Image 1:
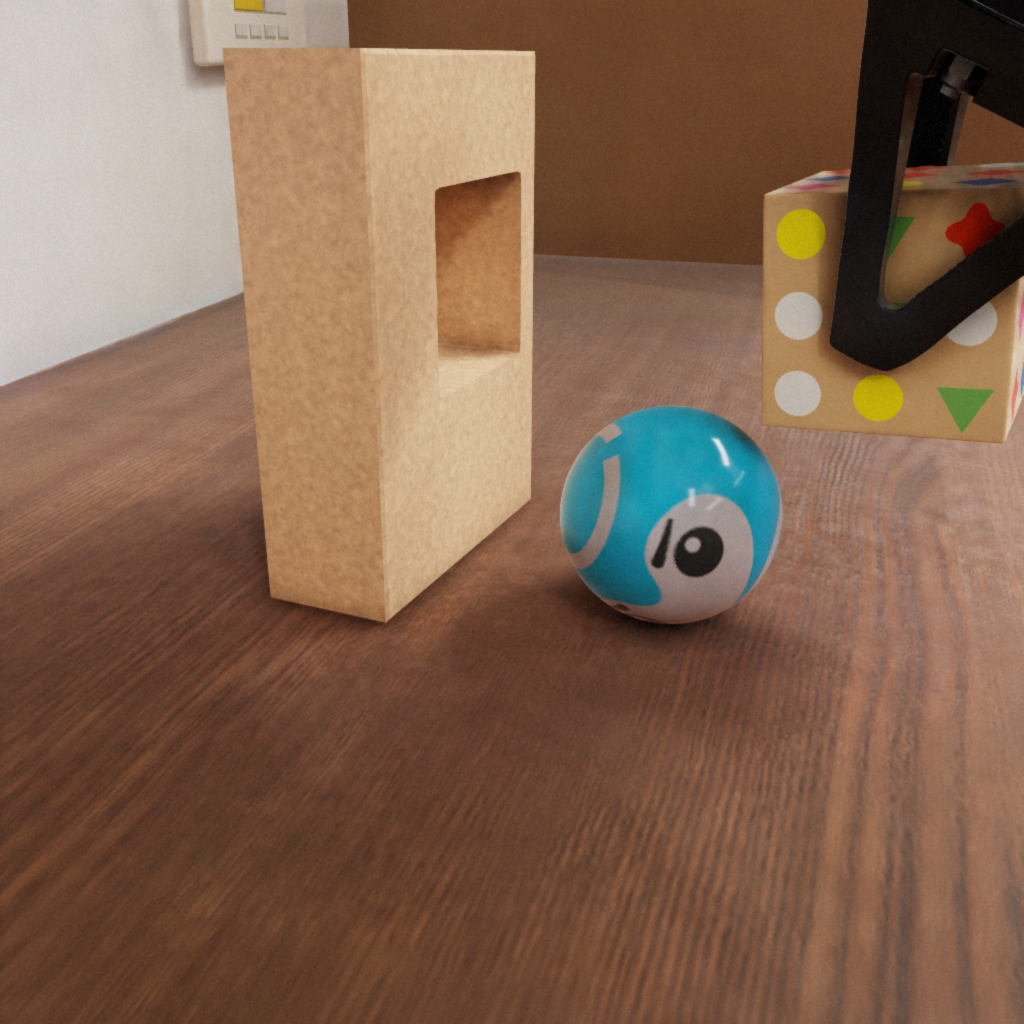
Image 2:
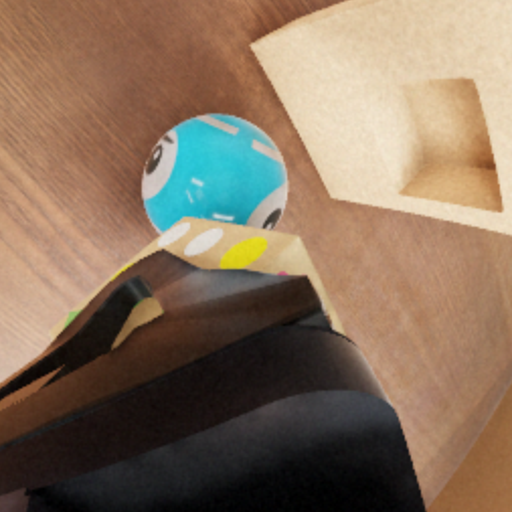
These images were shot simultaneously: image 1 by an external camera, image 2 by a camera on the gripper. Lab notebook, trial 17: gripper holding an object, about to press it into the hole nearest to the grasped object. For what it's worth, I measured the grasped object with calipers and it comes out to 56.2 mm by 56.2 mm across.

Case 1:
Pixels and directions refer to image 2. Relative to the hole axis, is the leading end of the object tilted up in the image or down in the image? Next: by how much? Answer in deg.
0°

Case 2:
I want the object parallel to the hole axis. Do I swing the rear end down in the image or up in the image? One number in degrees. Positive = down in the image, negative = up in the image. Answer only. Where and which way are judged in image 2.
0
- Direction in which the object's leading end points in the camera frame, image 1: [-0.88, -0.10, 0.47]
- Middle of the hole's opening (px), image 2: (429, 146)
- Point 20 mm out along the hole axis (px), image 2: (403, 172)
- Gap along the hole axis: 89.3 mm
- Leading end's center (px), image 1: (790, 293)
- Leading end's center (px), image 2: (275, 298)

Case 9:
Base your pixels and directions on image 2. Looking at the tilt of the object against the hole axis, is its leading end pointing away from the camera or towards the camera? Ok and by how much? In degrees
6° away

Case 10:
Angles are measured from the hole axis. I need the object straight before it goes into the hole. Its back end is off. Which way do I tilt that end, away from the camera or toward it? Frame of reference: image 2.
Away from the camera.
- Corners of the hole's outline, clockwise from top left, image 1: (434, 188), (521, 170), (520, 354), (438, 399)
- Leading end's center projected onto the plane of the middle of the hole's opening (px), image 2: (435, 139)
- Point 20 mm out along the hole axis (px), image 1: (545, 285)

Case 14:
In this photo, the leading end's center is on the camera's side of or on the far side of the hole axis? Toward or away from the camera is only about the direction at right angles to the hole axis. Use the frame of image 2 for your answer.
Camera's side
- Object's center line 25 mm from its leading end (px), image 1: (891, 294)
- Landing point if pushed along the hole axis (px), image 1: (476, 267)
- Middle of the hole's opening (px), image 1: (481, 280)
